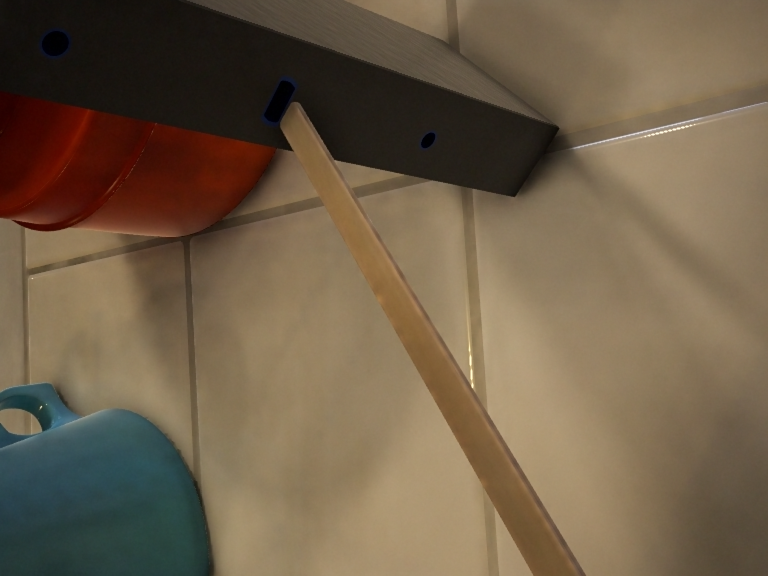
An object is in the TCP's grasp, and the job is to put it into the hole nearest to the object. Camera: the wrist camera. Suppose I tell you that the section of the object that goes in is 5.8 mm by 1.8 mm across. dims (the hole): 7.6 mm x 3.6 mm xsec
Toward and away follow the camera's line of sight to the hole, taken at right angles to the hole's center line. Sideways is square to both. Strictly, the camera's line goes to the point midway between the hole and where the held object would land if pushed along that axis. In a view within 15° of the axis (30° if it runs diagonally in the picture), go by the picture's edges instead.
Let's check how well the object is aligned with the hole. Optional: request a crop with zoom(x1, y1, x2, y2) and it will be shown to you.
zoom(200, 30, 400, 230)
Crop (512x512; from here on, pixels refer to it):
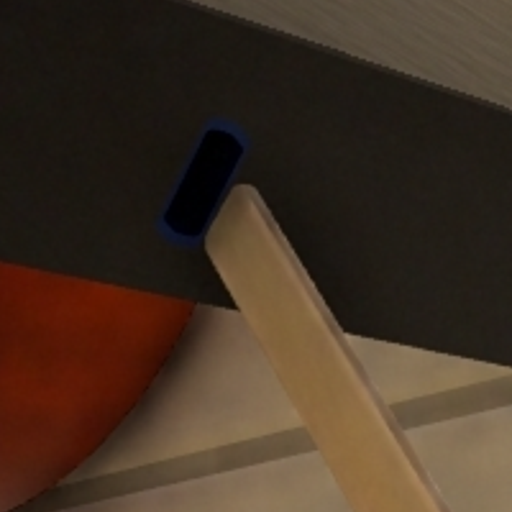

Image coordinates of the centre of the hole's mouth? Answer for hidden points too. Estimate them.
(203, 183)

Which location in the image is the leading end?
(227, 213)

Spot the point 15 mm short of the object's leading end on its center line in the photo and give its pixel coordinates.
(308, 353)

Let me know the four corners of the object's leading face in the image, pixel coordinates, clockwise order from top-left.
(238, 177), (254, 182), (216, 248), (199, 244)

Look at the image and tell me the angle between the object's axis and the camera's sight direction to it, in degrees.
40

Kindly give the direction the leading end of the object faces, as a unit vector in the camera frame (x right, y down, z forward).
[-0.39, -0.68, 0.61]

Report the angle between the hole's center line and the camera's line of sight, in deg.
45

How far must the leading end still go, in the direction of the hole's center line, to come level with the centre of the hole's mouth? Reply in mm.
3.1 mm

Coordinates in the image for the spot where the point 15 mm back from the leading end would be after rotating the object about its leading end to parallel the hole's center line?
(357, 337)

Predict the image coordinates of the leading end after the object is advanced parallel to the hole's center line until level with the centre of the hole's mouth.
(201, 189)

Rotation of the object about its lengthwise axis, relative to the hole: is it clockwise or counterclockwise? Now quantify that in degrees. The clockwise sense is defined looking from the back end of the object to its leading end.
2° counterclockwise

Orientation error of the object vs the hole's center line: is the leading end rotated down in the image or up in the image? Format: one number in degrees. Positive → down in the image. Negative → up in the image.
-11

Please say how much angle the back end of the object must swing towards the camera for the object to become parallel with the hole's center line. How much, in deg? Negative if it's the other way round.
-8

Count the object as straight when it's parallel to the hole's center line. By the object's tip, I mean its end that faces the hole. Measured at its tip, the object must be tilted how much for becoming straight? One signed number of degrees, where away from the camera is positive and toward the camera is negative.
-8°

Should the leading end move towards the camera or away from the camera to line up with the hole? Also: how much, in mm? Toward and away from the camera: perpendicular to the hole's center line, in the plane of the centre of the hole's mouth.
0.2 mm towards

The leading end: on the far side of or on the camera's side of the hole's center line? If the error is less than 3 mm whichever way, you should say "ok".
ok

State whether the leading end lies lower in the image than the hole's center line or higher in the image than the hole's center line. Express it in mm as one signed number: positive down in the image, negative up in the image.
0.3

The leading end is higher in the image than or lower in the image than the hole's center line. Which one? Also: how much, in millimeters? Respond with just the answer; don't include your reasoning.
0.3 mm lower

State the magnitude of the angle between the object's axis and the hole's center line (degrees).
13
